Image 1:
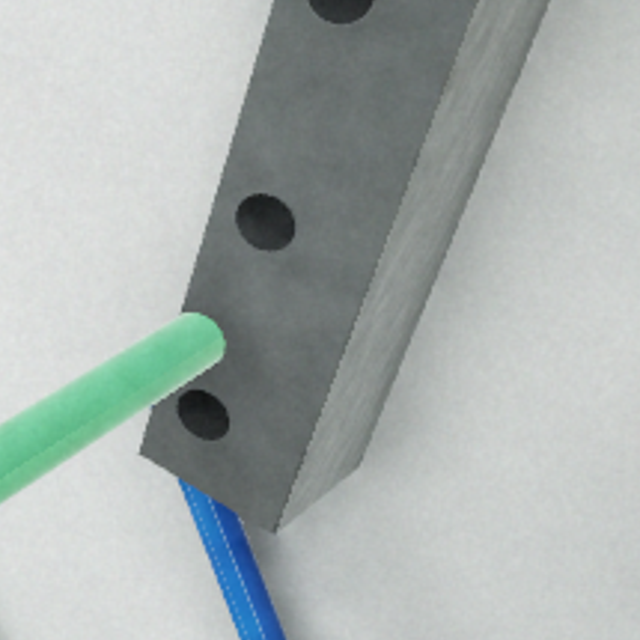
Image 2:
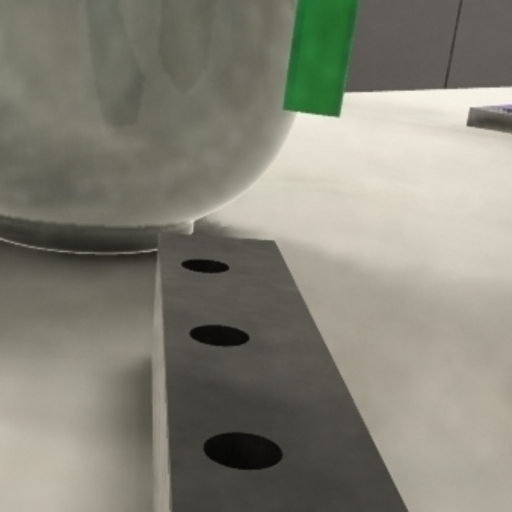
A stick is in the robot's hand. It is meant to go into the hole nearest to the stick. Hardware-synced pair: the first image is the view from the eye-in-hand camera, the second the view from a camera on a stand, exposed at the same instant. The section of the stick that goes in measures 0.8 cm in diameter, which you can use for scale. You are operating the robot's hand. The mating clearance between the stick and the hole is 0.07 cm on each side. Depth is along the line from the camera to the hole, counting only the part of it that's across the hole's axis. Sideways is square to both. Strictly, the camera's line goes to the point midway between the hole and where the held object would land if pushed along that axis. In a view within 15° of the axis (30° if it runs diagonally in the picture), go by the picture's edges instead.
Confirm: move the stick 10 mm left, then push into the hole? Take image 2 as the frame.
No. Tilt the stick's rear end 4.9° closer to the camera, pivoting on its leading end. Then make that move, and slide it straight in.
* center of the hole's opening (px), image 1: [265, 222]
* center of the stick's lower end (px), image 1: [196, 340]
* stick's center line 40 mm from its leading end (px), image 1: [33, 442]
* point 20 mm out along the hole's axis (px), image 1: [192, 265]
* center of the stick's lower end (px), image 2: [311, 113]
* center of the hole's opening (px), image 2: [219, 335]
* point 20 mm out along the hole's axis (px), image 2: [231, 206]
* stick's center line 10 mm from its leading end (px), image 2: [323, 34]
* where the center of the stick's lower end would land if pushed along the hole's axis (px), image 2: [282, 342]
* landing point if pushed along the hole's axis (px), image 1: [322, 259]
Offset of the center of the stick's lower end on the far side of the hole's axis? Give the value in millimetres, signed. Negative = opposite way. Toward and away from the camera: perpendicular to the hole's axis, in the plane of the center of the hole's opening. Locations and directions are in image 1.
-4
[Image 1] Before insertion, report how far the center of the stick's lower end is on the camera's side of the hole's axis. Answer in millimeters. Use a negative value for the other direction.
+4
